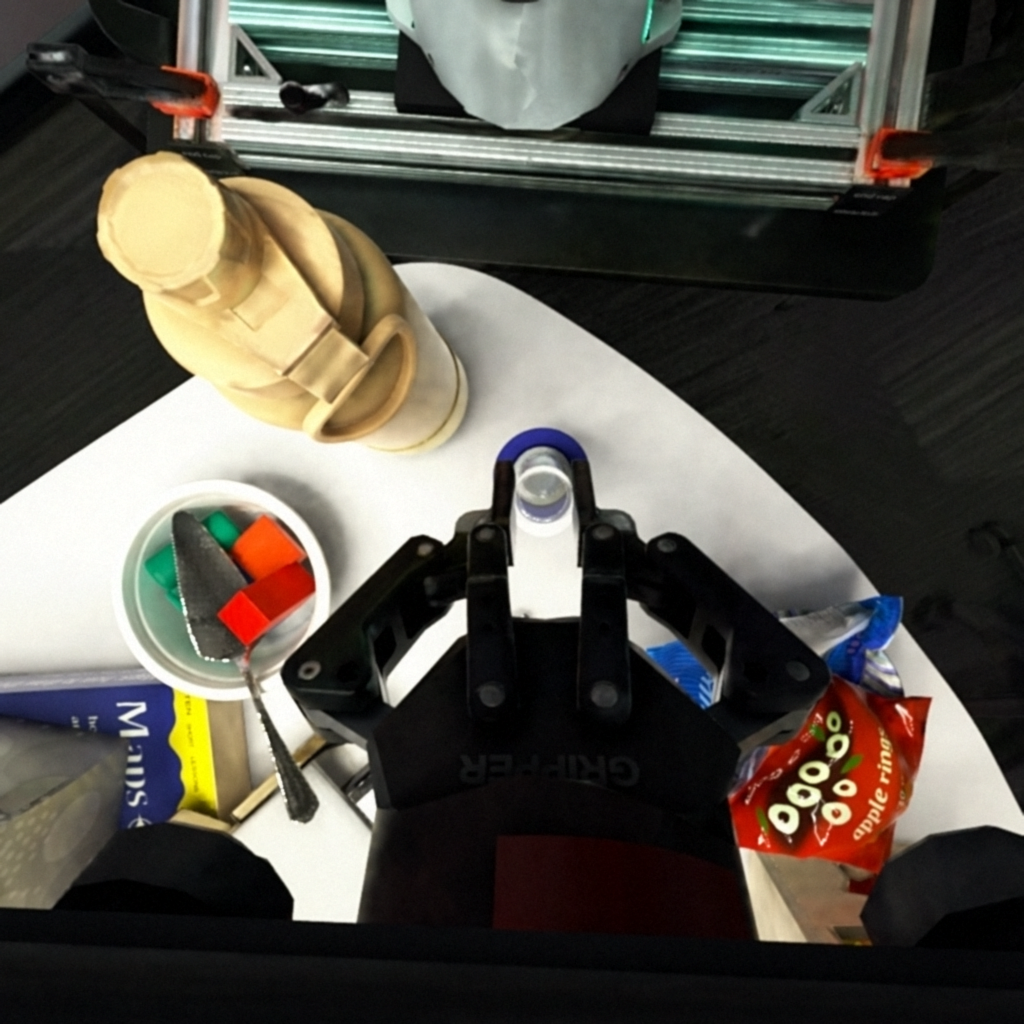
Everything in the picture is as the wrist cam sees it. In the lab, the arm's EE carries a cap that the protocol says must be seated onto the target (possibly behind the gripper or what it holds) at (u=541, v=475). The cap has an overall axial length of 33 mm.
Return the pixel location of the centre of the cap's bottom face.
(543, 503)

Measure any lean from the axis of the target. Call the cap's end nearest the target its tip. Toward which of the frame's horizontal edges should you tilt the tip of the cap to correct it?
Toward the top edge

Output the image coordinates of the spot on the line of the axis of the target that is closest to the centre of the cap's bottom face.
(541, 475)

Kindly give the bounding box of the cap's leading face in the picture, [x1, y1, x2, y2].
[510, 471, 576, 536]

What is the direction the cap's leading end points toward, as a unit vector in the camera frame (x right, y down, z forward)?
[0.06, 0.09, 0.99]

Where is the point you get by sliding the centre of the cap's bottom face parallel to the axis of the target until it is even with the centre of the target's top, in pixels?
(543, 503)

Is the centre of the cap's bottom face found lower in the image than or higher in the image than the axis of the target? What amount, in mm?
lower, 12 mm

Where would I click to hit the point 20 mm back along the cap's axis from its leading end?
(543, 498)

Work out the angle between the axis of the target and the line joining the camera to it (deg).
1°

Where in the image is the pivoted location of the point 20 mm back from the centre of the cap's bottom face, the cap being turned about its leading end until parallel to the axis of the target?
(544, 506)
